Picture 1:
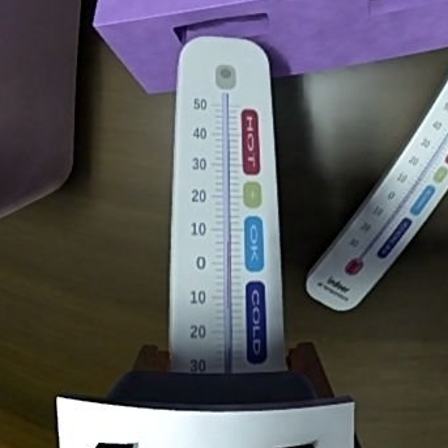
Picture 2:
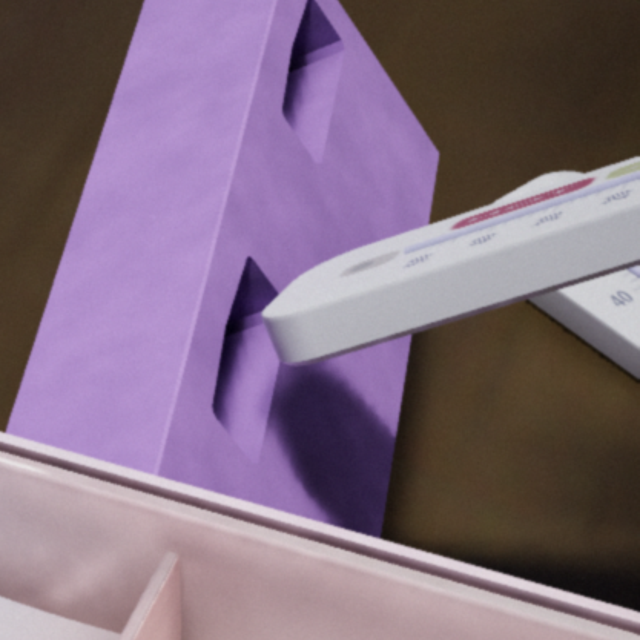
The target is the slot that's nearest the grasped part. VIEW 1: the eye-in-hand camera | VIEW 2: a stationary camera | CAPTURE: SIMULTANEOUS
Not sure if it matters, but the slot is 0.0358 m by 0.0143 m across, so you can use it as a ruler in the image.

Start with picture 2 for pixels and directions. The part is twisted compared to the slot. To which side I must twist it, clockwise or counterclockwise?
Counterclockwise

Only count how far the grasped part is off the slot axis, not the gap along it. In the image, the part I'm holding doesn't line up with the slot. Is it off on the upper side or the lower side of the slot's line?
upper

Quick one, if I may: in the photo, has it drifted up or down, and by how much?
Up, 3.3 mm

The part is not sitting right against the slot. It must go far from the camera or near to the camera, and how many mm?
Far from the camera, by 1.2 mm.

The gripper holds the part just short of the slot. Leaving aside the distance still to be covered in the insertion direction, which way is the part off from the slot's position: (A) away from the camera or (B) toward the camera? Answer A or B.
B

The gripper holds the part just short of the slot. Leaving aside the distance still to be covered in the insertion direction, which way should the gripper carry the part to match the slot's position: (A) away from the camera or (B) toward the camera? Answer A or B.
A

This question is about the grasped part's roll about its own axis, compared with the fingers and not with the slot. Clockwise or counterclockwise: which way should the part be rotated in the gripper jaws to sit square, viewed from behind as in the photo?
Counterclockwise

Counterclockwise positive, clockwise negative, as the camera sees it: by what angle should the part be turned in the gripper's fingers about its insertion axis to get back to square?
11°

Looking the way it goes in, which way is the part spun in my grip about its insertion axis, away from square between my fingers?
Clockwise
